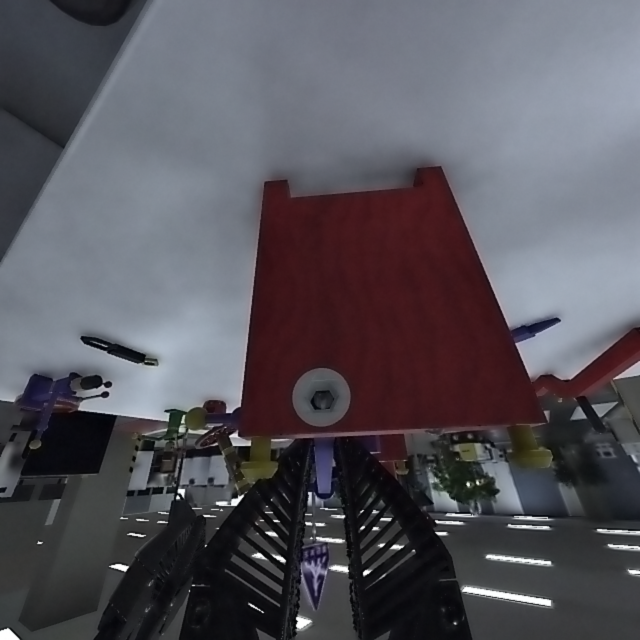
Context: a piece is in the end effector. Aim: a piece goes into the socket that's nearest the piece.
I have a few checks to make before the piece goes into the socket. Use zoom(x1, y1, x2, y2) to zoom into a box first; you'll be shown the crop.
zoom(280, 340, 380, 440)
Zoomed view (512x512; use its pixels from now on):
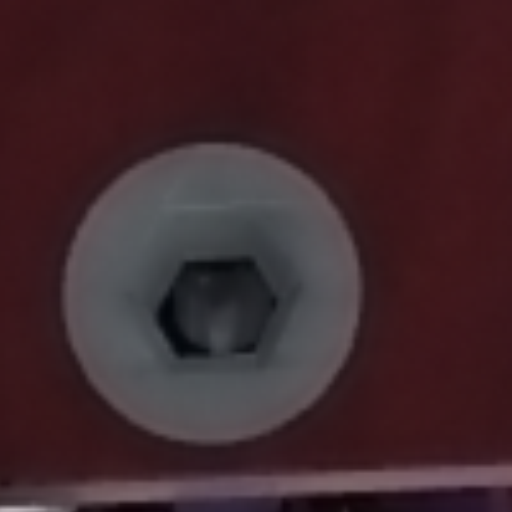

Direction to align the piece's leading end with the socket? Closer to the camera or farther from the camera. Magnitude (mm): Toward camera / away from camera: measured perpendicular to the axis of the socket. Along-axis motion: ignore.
closer, 4.6 mm

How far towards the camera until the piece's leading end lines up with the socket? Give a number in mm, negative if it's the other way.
4.6

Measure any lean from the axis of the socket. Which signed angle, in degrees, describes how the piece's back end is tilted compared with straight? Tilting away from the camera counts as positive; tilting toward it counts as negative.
-10°

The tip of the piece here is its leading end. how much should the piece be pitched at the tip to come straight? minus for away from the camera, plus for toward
+10°

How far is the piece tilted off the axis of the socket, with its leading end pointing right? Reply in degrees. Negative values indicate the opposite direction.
6

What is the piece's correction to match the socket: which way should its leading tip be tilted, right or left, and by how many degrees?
Left, 6 degrees

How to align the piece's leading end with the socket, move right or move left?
left

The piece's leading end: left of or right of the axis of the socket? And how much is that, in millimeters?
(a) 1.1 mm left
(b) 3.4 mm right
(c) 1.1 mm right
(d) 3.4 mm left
c

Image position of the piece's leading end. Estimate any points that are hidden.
[222, 244]

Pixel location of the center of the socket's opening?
[220, 321]

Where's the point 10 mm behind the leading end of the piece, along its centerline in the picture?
[222, 319]

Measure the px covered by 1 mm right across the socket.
18.2

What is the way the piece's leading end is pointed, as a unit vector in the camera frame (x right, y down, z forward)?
[-0.01, -0.66, -0.75]

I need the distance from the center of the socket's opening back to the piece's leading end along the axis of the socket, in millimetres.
1.4 mm

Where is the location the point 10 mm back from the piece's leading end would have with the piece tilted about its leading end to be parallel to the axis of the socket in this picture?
[231, 288]

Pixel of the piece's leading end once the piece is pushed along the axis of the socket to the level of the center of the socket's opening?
[220, 237]
